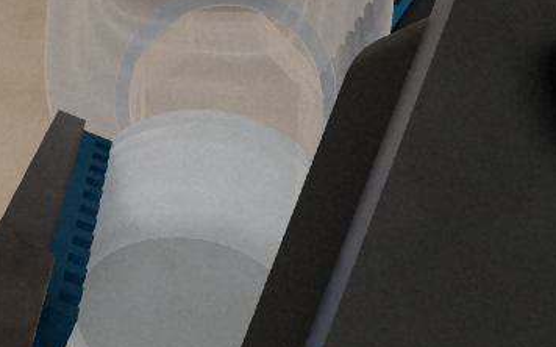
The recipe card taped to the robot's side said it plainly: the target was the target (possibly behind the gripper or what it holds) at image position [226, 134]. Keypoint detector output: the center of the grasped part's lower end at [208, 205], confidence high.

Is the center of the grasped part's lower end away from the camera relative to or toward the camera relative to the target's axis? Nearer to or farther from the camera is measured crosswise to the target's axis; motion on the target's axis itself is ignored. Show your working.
Leading end at [208, 205], target at [226, 134]
Gap along the axis ≈ 10.5 mm
Pushed straight on, it lands at [206, 177]
Its miss has a component of 41.8 px away from the camera
Scale that way ≈ 7.01 px/mm
Offset = 41.8 / 7.01 = 6.0 mm
=> Away
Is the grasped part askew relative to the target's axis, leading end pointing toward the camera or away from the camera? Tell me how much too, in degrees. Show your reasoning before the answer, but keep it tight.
Leading end at [208, 205]
20 mm back along its center line: [189, 313]
If it were straight, that would be at [212, 269]
The difference has a component of 46.3 px away from the camera
At about 7.97 px/mm, that's 46.3 / 7.97 = 5.8 mm
Its back end leans asin(5.8 / 20) = 17° that way, so its leading end points toward the camera
=> Toward, 17°
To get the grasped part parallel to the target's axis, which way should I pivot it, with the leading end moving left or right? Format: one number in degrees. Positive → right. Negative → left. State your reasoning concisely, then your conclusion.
Leading end at [208, 205]
20 mm back along its center line: [189, 313]
If it were straight, that would be at [212, 269]
The difference has a component of 27.3 px left
At about 8.79 px/mm, that's 27.3 / 8.79 = 3.1 mm
Its back end leans asin(3.1 / 20) = 9° that way, so its leading end points right
=> -9
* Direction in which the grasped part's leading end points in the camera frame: [0.17, -0.62, 0.76]
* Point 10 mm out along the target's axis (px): [228, 158]
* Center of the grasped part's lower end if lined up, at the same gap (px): [229, 159]
